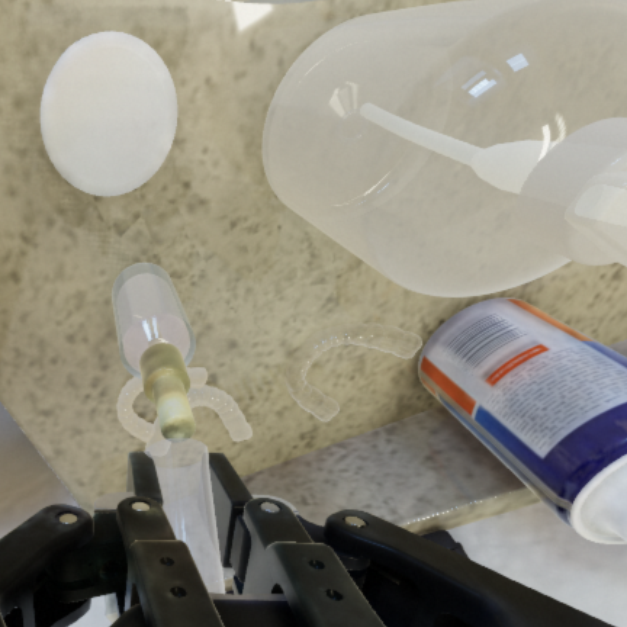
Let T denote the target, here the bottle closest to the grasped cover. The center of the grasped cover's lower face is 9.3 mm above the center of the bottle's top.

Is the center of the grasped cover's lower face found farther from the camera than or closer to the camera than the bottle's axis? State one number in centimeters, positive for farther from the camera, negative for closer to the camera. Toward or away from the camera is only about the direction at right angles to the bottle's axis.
0.20
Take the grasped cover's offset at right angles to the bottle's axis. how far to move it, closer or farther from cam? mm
closer, 2.0 mm
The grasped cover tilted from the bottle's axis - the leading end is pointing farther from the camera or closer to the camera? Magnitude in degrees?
21° closer
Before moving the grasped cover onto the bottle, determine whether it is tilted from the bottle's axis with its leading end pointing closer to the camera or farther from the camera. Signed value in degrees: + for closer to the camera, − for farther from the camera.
21
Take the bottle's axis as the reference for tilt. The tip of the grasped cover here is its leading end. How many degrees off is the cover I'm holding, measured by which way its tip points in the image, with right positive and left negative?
7°
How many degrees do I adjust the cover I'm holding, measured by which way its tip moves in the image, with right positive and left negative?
-7°
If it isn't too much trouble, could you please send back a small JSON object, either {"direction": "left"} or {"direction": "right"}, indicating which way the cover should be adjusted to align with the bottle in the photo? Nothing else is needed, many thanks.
{"direction": "right"}
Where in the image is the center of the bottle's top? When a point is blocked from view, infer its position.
(178, 430)
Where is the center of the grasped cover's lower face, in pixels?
(175, 453)
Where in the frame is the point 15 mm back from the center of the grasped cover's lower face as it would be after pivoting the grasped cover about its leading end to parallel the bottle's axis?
(182, 484)
